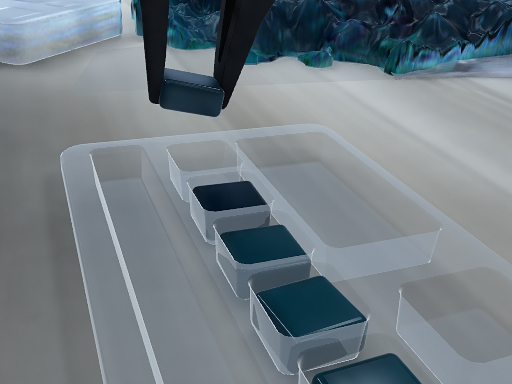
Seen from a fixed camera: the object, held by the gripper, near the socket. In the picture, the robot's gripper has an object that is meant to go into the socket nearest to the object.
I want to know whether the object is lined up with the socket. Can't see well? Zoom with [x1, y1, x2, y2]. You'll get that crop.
[90, 40, 260, 210]
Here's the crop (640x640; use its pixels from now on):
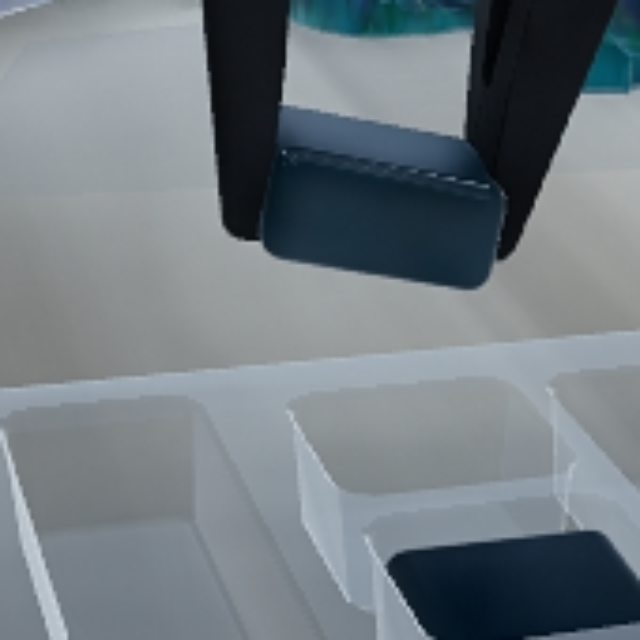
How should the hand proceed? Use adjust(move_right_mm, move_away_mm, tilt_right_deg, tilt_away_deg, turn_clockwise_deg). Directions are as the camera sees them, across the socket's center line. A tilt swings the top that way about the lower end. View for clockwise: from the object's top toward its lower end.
adjust(6.1, -3.9, -11, -5, -9)
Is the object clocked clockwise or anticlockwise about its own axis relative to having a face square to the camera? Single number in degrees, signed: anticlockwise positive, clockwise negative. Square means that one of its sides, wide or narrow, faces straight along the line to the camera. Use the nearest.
9
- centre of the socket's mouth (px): (429, 432)
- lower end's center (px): (362, 249)
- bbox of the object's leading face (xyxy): [242, 201, 489, 300]
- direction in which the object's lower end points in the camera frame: [-0.23, 0.90, 0.36]
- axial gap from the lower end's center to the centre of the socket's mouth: 16.2 mm
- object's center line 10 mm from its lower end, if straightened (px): (361, 140)
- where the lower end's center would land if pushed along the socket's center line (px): (363, 415)
